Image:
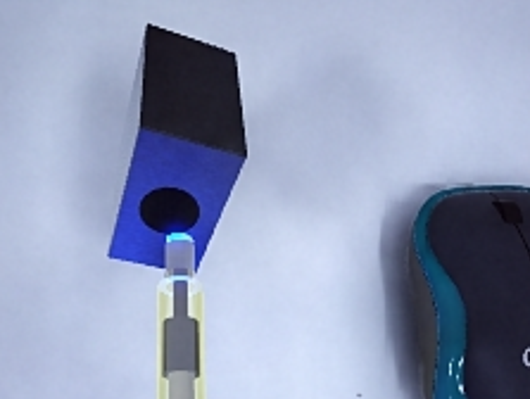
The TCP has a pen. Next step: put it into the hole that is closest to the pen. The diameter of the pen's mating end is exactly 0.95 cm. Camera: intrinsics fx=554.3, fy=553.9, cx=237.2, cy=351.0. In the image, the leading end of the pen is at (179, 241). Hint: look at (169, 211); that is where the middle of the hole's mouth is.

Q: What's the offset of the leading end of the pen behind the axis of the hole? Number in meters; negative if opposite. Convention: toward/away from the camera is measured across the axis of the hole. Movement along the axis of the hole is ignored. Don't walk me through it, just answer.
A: 0.0008
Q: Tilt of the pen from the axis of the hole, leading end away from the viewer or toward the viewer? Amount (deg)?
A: toward, 14°
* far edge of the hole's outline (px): (169, 234)
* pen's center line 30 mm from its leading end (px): (181, 370)
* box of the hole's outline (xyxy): [138, 187, 199, 234]
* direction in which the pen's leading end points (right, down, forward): [-0.05, -0.93, 0.36]
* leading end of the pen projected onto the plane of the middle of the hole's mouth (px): (179, 215)
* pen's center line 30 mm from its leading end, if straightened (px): (179, 353)
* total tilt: 14°
